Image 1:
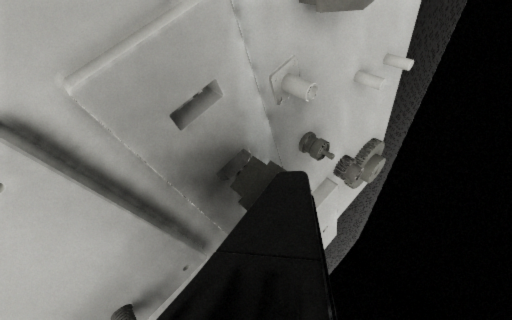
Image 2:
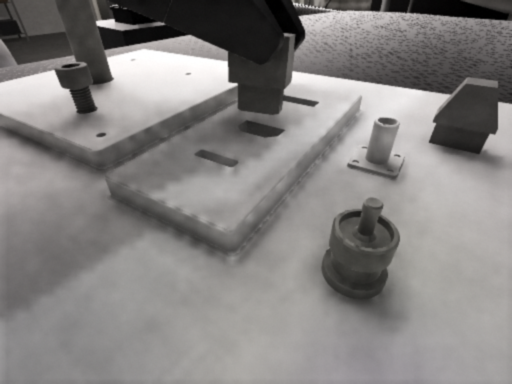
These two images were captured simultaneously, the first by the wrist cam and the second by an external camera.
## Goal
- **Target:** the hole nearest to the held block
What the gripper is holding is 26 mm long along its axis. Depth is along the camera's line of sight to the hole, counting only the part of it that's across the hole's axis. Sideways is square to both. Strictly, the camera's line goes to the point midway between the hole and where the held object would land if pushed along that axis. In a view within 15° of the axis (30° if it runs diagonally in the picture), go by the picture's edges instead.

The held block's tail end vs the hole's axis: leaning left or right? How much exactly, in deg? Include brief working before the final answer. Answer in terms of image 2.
Leading end at (259, 109)
10 mm back along its center line: (260, 82)
If it were straight, that would be at (259, 83)
The difference has a component of 1.4 px right
At about 2.72 px/mm, that's 1.4 / 2.72 = 0.5 mm
Its tail end leans asin(0.5 / 10) = 3° that way, so its leading end points left
So: right, 3°

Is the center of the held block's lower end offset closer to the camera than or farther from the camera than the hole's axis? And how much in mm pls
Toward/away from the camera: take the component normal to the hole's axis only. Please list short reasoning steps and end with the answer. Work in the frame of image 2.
Image 2: leading end at (259, 109), hole at (259, 129)
Image 1: leading end at (246, 174), hole at (235, 165)
Let g be the gap along the axis, d the offset away from image 2's camera, and s the offset to the right in image 2
s ≈ 0.0 mm
In image 2 it looks 7.4 mm out along the axis: 0.91 g + 0.42 d = 7.4
In image 1 it looks 6.1 mm out along the axis: 0.8 g - 0.57 d - 0.2 s = 6.1
Solving: g = 7.9 mm, d = 0.4 mm
So: farther, 0.4 mm

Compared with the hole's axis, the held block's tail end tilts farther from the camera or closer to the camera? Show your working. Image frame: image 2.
Leading end at (259, 109)
10 mm back along its center line: (260, 82)
If it were straight, that would be at (259, 83)
The difference has a component of 0.5 px farther from the camera
At about 0.83 px/mm, that's 0.5 / 0.83 = 0.6 mm
Its tail end leans asin(0.6 / 10) = 3° that way, so its leading end points closer to the camera
So: farther

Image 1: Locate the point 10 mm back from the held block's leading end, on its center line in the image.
(261, 186)

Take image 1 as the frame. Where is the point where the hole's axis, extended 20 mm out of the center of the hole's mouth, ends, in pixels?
(265, 190)

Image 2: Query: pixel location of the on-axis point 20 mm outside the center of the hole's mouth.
(259, 77)

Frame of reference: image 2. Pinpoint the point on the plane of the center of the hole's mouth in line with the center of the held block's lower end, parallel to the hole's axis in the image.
(259, 128)

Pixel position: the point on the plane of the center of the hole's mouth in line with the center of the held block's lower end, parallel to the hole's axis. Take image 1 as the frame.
(234, 165)

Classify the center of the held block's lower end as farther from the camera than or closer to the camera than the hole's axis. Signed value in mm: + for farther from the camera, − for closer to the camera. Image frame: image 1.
-0.4
